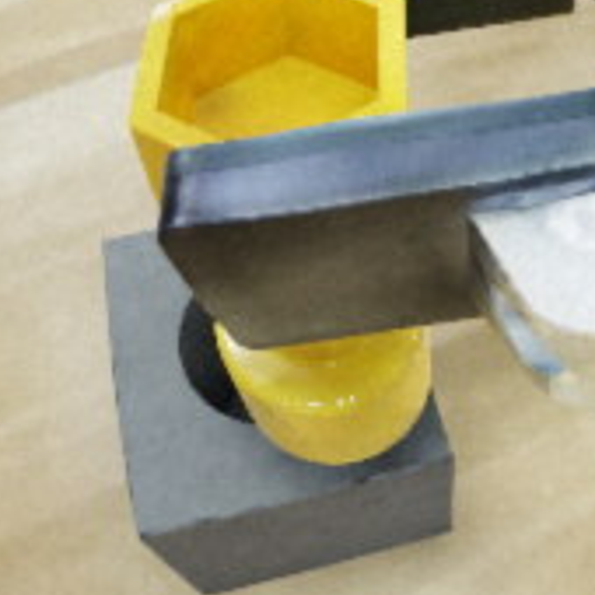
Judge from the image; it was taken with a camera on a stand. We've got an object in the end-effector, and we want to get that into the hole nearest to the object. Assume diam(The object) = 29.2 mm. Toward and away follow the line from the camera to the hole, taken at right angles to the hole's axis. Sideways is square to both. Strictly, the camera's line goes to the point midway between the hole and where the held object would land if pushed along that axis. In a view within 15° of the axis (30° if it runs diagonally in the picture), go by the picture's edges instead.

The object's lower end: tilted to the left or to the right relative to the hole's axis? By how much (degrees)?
2 degrees right
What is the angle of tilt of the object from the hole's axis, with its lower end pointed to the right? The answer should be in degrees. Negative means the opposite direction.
2
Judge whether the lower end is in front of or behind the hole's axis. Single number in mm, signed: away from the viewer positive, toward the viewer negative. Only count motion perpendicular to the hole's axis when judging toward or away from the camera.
-11.3
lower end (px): (336, 373)
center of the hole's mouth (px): (268, 334)
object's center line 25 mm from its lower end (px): (315, 290)
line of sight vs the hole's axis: 29 degrees
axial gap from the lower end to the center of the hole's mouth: 3.8 mm
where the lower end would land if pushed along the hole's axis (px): (338, 384)
